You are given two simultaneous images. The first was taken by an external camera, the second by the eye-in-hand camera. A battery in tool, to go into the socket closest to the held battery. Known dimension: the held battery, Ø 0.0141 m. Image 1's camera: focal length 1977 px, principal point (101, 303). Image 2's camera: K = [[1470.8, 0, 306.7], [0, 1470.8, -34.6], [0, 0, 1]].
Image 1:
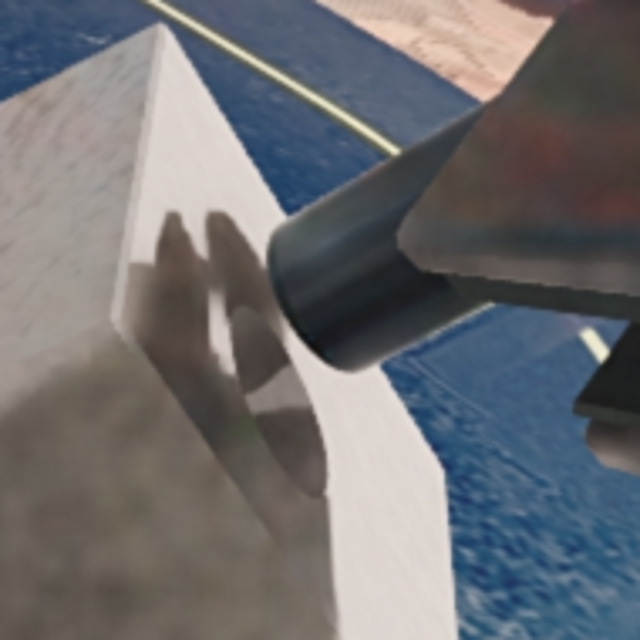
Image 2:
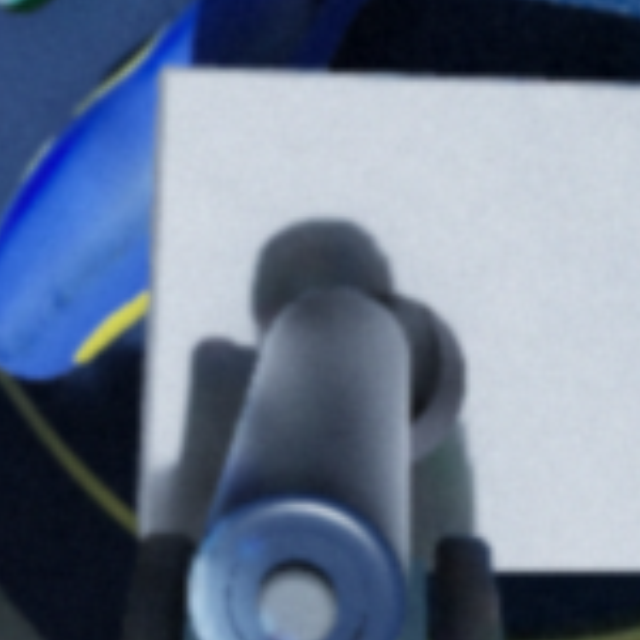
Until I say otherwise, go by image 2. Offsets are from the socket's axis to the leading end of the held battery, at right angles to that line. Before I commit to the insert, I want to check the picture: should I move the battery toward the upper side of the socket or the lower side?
Move it toward the lower side in the picture.

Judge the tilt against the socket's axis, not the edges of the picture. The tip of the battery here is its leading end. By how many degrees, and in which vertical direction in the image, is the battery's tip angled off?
9.0° up

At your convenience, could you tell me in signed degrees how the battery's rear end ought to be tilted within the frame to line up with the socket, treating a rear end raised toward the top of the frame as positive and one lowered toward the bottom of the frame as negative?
+9.0°

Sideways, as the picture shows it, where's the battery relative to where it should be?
Too far left

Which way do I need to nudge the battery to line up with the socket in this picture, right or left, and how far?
Right, 5.6 mm

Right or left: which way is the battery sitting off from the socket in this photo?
left

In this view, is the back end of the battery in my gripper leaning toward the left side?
Yes
